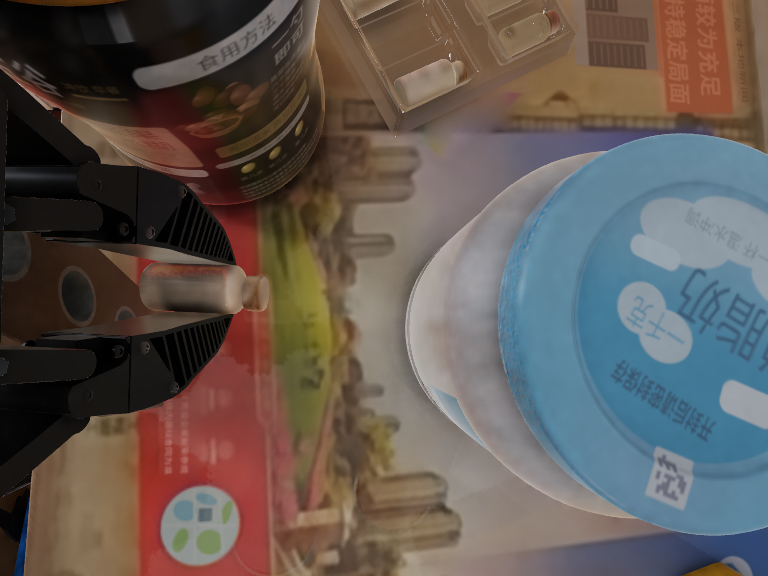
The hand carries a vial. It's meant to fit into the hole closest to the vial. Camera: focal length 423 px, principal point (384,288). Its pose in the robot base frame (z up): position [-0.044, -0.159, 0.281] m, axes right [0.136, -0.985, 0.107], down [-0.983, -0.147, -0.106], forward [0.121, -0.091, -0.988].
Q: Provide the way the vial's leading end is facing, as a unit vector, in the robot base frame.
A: [-0.08, 0.98, -0.17]

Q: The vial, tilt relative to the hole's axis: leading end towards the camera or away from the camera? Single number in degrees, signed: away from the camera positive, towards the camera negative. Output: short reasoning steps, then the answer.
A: If it were straight, the vial would be seen about 69° from end-on
It's seen about 57° from end-on
Its tail end leans 69 - 57 = 12° towards the camera, so its leading end points away from the camera
Answer: 12

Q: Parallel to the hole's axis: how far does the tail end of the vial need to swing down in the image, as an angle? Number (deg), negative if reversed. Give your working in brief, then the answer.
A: Leading end at (152,286)
30 mm back along its center line: (220,289)
If it were straight, that would be at (224,276)
The difference has a component of 12.2 px down in the image
At about 2.33 px/mm, that's 12.2 / 2.33 = 5.2 mm
Its tail end leans asin(5.2 / 30) = 10° that way, so its leading end points up in the image
Answer: -10

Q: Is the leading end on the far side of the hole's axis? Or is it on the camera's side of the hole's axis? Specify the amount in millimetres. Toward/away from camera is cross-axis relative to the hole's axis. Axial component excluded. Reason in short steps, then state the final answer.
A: Leading end at (152,286), hole at (78,296)
Gap along the axis ≈ 29.4 mm
Pushed straight in, it lands at (79,296)
Its miss has a component of 0.3 px away from the camera
Scale that way ≈ 1.4 px/mm
Offset = 0.3 / 1.4 = 0.2 mm
Answer: far side, 0.2 mm

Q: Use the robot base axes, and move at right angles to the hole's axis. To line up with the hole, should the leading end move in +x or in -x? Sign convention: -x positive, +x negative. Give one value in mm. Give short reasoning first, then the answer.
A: Move down in the image ≈ -0.1 mm, along [-0.94, -0.29, -0.17]
Move away from the camera ≈ -0.2 mm, along [0.16, 0.05, -0.99]
x: -0.1 × -0.94 + -0.2 × 0.16 = 0.1 mm
Answer: -0.1

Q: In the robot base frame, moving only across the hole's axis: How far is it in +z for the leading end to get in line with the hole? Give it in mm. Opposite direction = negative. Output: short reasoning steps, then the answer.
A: Move down in the image ≈ -0.1 mm, along [-0.94, -0.29, -0.17]
Move away from the camera ≈ -0.2 mm, along [0.16, 0.05, -0.99]
z: -0.1 × -0.17 + -0.2 × -0.99 = 0.2 mm
Answer: 0.2

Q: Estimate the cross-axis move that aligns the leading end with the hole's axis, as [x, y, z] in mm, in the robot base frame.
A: [0.0, 0.0, 0.3]
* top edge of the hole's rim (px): (73,270)
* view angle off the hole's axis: 61 degrees
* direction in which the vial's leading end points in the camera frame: [-1.00, -0.04, 0.07]
